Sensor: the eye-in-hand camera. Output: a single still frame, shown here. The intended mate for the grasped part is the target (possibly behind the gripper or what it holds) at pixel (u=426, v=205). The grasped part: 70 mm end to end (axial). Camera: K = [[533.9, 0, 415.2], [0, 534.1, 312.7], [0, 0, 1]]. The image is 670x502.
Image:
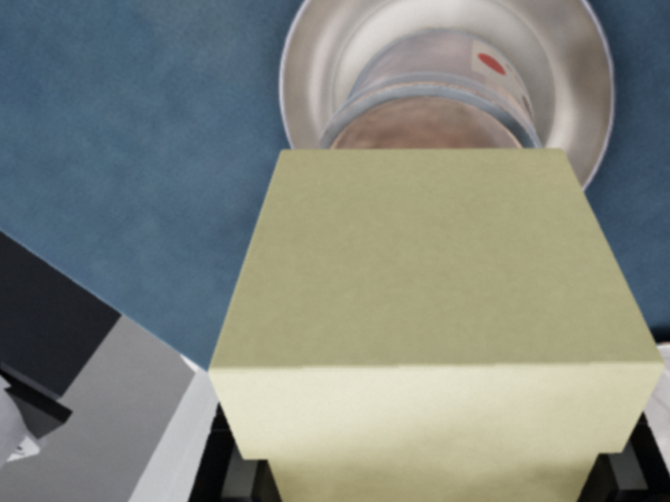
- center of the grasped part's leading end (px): (420, 260)
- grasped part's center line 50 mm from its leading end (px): (428, 401)
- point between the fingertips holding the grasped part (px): (426, 377)
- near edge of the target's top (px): (445, 83)
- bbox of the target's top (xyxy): [309, 82, 549, 296]
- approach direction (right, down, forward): [0.10, -0.68, 0.73]
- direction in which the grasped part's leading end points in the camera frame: [-0.03, -0.69, 0.72]
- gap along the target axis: 37.3 mm
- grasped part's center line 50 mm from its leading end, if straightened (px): (400, 397)
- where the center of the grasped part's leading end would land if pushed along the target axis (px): (430, 194)
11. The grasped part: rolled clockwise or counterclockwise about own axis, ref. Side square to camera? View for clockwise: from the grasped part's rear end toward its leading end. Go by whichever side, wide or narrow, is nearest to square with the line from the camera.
clockwise
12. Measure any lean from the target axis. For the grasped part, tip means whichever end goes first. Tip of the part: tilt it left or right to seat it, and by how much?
Right by 7°
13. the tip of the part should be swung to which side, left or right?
right
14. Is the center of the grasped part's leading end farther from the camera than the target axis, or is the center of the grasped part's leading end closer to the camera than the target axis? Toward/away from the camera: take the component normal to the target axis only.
closer
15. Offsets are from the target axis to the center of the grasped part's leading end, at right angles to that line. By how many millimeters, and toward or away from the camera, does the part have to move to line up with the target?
4.6 mm away from the camera.
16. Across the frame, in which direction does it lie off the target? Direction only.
right
